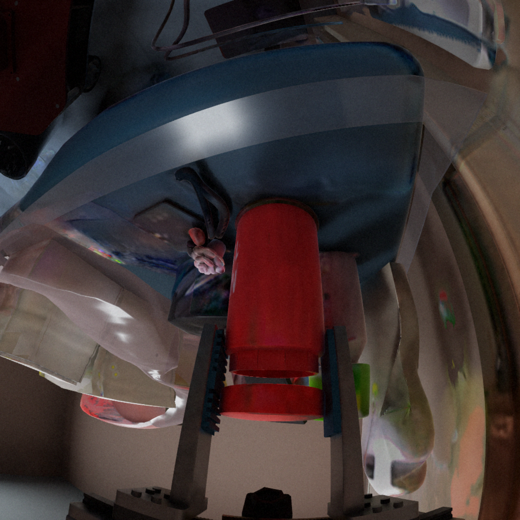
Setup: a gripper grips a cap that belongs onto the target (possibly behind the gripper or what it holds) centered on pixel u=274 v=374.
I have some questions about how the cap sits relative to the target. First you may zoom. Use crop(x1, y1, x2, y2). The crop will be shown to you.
crop(200, 320, 360, 480)
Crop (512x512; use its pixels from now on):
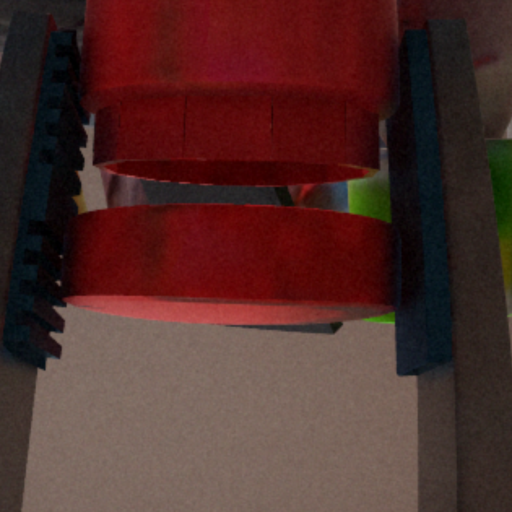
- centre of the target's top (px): [236, 174]
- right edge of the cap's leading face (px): [397, 233]
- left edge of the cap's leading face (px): [68, 225]
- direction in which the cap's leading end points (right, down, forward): [0.05, -0.77, 0.64]
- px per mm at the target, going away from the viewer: 0.6
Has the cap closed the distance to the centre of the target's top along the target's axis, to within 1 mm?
no
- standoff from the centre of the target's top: 9.0 mm
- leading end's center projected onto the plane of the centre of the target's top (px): [234, 174]
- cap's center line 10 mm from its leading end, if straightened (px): [230, 302]
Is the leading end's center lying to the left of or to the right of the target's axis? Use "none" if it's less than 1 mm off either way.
none
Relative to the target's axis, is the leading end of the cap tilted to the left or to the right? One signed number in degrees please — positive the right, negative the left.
0
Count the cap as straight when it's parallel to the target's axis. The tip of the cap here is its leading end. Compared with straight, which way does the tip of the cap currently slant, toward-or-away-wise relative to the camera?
Away from the camera
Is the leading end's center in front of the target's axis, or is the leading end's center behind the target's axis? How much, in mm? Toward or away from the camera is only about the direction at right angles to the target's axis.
Can't tell exactly from this view: somewhere between 8.0 mm in front and 4.0 mm behind. I'd look again from closer, or from another side.
